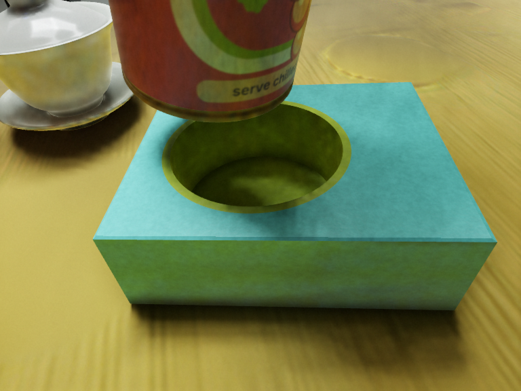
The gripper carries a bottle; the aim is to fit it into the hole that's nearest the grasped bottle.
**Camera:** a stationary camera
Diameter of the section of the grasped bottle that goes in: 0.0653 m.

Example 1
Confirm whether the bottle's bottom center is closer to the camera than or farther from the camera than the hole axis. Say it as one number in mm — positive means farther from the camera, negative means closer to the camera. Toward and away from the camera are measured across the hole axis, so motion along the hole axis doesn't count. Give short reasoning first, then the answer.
Bottom at (210, 70), hole at (255, 145)
Gap along the axis ≈ 25.3 mm
Pushed straight in, it lands at (219, 125)
Its miss has a component of 23.9 px farther from the camera
Scale that way ≈ 1.33 px/mm
Offset = 23.9 / 1.33 = 18.0 mm
Answer: 18.0
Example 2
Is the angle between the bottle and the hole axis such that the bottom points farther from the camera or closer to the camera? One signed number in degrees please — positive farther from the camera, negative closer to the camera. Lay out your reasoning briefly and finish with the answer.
Bottom at (210, 70)
20 mm back along its center line: (211, 18)
If it were straight, that would be at (202, 15)
The difference has a component of 2.4 px closer to the camera
At about 0.91 px/mm, that's 2.4 / 0.91 = 2.6 mm
Its tail end leans asin(2.6 / 20) = 7° that way, so its bottom points farther from the camera
Answer: 7
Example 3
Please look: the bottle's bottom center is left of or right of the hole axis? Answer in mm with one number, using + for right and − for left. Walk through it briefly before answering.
Bottom at (210, 70), hole at (255, 145)
Gap along the axis ≈ 25.3 mm
Pushed straight in, it lands at (219, 125)
Its miss has a component of 33.8 px left
Scale that way ≈ 2.37 px/mm
Offset = 33.8 / 2.37 = 14.3 mm
Answer: -14.3
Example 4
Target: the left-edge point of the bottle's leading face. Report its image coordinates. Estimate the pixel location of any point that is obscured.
(123, 66)
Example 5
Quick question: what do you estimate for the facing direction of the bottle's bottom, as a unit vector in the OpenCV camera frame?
[-0.12, 0.64, 0.76]
